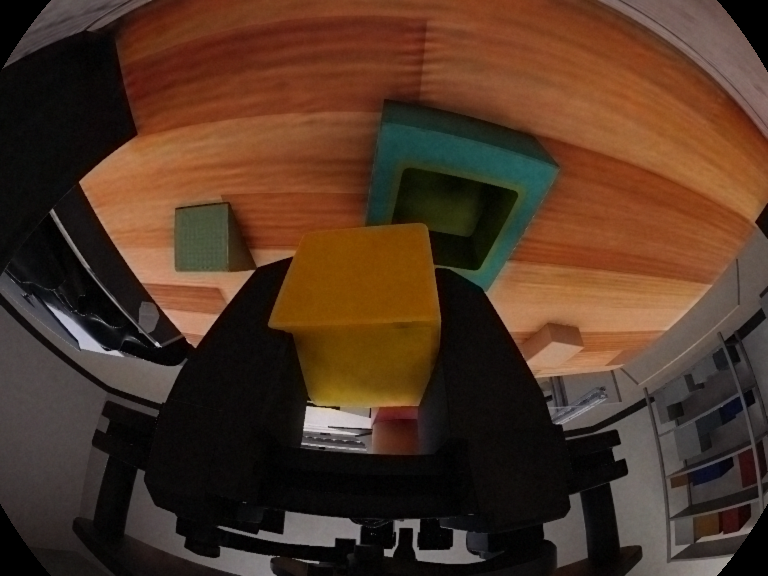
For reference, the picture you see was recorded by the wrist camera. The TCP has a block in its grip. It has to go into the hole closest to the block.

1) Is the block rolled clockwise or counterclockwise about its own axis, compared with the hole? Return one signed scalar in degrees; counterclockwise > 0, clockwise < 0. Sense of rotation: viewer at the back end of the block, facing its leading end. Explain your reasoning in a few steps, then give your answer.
Across its leading end, its midline runs from (316, 279) to (428, 271)
Matched to the hole, that would run from (314, 267) to (426, 283)
So it's rolled about 16° counterclockwise
Final answer: 16
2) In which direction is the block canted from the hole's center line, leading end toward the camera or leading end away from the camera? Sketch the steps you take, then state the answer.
If it were straight, the block would be seen about 49° from end-on
It's seen about 40° from end-on
Its back end leans 49 - 40 = 9° toward the camera, so its leading end points away from the camera
Final answer: Away
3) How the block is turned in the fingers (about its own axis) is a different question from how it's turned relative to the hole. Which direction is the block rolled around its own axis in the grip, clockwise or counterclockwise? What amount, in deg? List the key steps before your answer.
Across its leading end, its midline runs from (316, 279) to (428, 271)
Square in the fingers, that would run from (315, 271) to (427, 279)
So it's rolled about 11° counterclockwise
Final answer: 11° counterclockwise
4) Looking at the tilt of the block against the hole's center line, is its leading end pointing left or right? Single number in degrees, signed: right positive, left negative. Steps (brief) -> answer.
Leading end at (371, 275)
20 mm back along its center line: (365, 338)
If it were straight, that would be at (365, 345)
The difference has a component of 1.8 px right
At about 4.68 px/mm, that's 1.8 / 4.68 = 0.4 mm
Its back end leans asin(0.4 / 20) = 1° that way, so its leading end points left
Final answer: -1
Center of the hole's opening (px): (447, 226)
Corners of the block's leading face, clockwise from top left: (301, 231), (427, 220), (429, 311), (329, 316)
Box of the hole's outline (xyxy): [383, 166, 520, 271]
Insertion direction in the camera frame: [0.04, -0.78, 0.63]
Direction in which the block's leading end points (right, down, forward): [0.03, -0.68, 0.73]
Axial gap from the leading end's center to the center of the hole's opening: 19.0 mm
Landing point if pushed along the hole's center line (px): (375, 227)
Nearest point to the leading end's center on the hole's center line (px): (455, 274)
